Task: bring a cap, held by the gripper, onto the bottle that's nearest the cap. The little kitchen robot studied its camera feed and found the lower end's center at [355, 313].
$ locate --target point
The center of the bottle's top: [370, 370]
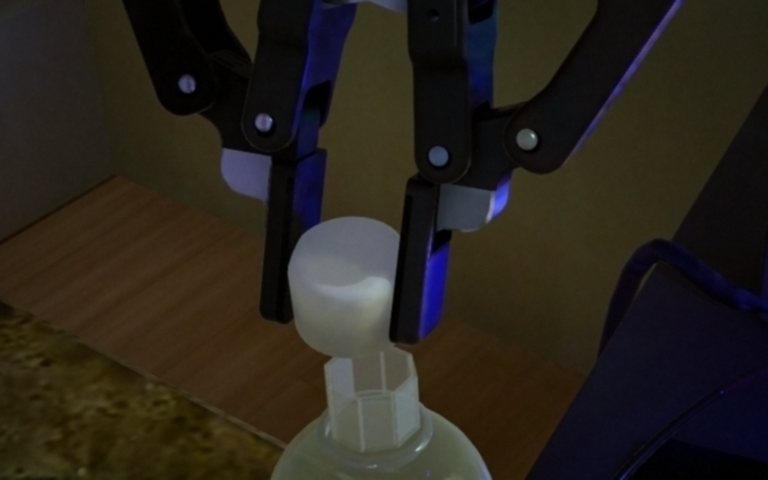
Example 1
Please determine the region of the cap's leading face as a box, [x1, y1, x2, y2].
[295, 269, 415, 359]
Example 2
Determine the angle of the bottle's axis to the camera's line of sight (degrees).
52°
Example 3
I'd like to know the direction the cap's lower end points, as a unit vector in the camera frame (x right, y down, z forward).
[0.08, 0.71, 0.70]
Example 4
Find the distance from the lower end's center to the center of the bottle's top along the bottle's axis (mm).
17 mm
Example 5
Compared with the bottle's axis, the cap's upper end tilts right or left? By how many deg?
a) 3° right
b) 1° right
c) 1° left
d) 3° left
d
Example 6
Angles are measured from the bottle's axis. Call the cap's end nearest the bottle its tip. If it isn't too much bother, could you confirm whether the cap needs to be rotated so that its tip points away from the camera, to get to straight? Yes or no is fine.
No
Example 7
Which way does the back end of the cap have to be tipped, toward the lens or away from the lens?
Away from the lens
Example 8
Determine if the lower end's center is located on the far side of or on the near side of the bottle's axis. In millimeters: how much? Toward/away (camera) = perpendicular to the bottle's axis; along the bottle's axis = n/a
0 mm
